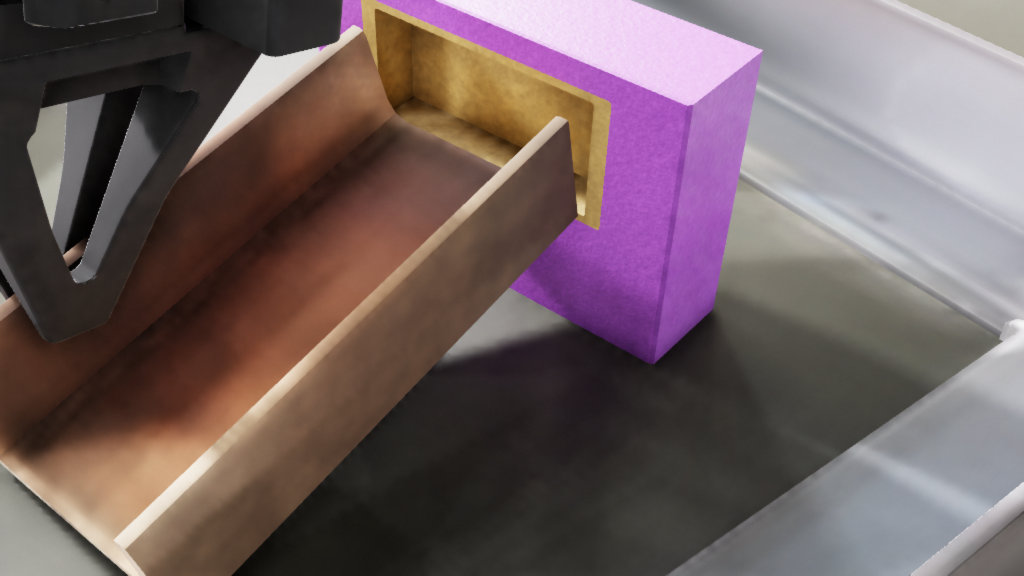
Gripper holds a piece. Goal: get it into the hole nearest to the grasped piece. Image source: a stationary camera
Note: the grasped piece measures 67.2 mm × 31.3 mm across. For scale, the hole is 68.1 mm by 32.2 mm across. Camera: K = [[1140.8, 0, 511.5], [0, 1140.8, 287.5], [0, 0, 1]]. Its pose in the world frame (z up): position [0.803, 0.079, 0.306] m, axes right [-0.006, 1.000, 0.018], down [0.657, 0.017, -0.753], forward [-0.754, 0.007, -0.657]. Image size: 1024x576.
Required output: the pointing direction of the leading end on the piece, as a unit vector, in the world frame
[-0.76, 0.61, 0.20]
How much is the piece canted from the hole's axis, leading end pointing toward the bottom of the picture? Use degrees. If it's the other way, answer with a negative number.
-8
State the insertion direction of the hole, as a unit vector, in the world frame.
[-0.79, 0.62, 0.00]
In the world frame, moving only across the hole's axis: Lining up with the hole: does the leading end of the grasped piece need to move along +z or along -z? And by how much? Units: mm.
0 mm
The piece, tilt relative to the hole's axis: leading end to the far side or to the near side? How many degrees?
9° to the near side
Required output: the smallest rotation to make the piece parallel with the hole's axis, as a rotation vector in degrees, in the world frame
[-7, -9, 0]
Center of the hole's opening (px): (477, 110)
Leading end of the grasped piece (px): (463, 119)
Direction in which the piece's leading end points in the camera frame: [0.62, -0.64, 0.45]
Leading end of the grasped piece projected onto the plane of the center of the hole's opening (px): (478, 110)
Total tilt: 12°
